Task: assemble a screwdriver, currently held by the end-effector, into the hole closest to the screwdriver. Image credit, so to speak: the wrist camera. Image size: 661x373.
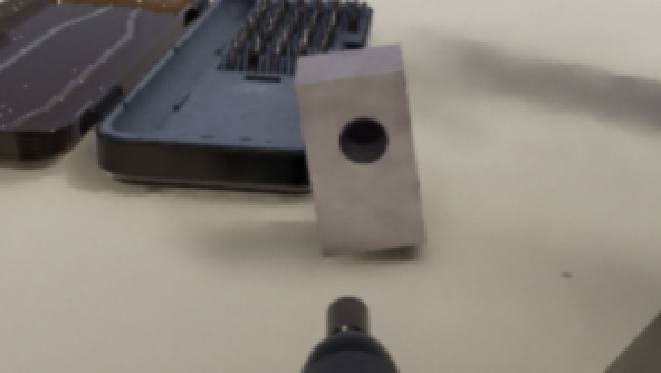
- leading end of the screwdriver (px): (347, 314)
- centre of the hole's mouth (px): (363, 141)
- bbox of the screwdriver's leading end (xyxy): [326, 294, 369, 334]
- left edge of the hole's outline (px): (338, 141)
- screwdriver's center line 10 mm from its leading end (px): (348, 346)
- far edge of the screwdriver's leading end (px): (347, 334)
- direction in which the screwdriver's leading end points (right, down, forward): [-0.08, -0.25, 0.97]
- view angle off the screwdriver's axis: 29°
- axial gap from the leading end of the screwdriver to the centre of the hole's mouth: 101.8 mm
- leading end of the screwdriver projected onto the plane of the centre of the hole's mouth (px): (350, 113)
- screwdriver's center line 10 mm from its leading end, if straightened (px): (347, 348)
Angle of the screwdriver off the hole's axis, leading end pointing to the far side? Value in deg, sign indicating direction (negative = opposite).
2
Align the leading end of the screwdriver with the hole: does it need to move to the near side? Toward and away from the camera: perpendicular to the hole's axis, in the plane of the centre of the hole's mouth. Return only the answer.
no
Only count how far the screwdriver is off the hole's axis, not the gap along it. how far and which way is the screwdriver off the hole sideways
3.5 mm left
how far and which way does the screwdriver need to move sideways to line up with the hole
3.5 mm right
